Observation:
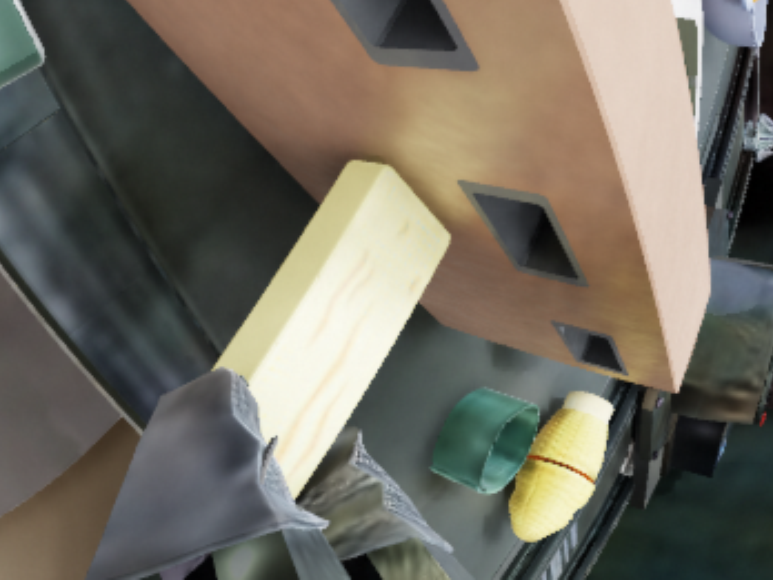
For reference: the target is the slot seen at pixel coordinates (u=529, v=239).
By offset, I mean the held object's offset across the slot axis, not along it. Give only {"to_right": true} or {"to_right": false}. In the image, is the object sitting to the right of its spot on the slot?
{"to_right": false}
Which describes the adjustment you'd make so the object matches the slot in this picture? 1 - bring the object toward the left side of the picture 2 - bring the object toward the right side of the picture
2
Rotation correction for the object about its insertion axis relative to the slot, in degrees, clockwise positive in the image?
+6
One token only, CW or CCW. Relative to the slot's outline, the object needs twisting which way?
CW
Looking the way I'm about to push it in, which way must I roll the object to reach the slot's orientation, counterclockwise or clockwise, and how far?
Clockwise, 6°.
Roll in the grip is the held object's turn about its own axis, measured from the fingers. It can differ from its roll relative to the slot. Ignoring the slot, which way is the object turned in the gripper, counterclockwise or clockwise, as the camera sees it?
It's turned counterclockwise in the gripper.
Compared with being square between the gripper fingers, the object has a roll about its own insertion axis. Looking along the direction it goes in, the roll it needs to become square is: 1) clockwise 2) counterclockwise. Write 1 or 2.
1
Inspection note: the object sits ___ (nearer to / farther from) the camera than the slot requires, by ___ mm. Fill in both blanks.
Farther from, 3.4 mm
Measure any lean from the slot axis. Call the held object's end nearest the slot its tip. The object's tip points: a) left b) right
b
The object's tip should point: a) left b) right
a
